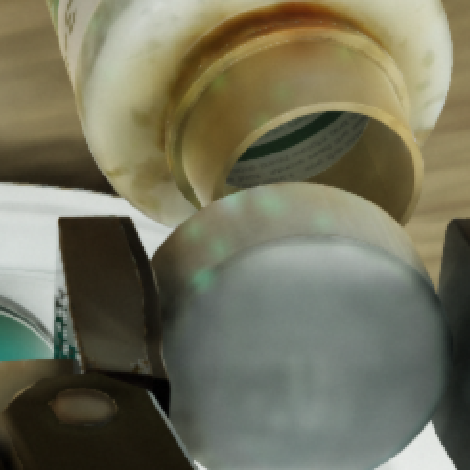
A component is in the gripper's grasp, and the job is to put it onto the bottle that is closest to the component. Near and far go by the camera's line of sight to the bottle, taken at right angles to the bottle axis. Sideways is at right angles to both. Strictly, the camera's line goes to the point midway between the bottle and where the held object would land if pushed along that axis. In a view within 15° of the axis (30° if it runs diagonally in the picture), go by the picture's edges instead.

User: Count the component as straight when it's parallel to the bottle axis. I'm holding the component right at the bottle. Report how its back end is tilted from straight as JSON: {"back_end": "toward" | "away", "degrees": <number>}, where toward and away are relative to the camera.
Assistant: {"back_end": "toward", "degrees": 10.3}

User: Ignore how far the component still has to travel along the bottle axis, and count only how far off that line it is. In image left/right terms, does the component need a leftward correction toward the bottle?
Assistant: No

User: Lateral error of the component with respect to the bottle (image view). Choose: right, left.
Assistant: Left
